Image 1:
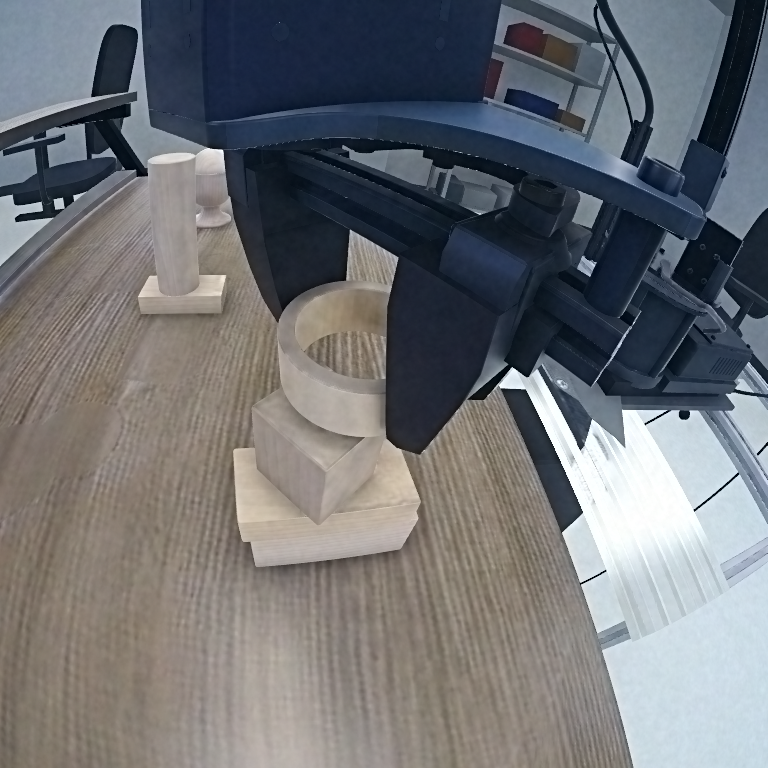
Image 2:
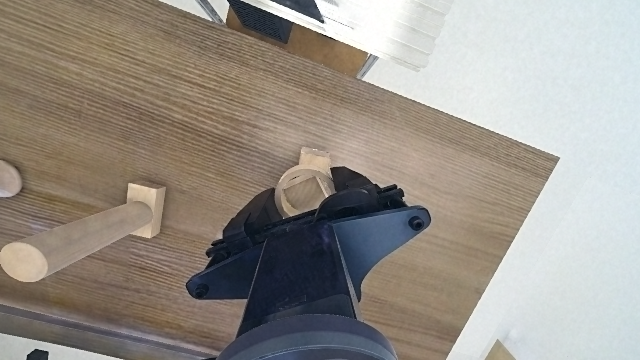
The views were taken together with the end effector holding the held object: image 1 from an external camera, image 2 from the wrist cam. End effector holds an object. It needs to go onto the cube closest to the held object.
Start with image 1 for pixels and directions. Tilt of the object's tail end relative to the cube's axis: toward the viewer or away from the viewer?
toward

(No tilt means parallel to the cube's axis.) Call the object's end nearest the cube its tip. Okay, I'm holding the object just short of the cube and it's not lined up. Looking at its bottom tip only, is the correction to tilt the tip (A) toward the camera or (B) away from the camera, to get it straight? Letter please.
A

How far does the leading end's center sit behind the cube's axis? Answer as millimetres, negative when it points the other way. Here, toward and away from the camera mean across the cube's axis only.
3.8
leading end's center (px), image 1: (359, 372)
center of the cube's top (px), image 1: (323, 409)
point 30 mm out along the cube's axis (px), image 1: (334, 319)
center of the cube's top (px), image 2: (306, 198)
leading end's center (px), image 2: (306, 191)
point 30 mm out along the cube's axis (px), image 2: (305, 211)
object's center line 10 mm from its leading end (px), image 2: (306, 196)
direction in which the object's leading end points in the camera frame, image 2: [-0.06, -0.28, 0.96]
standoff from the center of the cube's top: 12.2 mm
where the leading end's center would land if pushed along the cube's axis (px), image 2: (307, 187)
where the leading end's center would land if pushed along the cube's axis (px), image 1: (352, 403)

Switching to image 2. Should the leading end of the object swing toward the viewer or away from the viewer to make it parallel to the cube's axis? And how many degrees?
away, 4 degrees
